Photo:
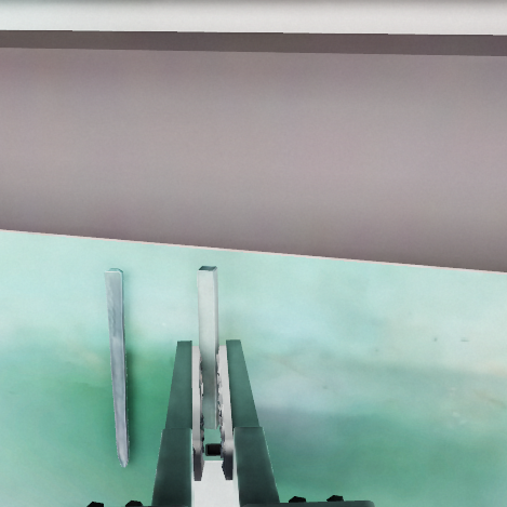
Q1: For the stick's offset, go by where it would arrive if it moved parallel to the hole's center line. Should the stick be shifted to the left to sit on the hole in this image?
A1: No
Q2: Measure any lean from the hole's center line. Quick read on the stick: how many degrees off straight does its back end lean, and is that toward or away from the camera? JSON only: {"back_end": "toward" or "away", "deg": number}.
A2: {"back_end": "toward", "deg": 3}
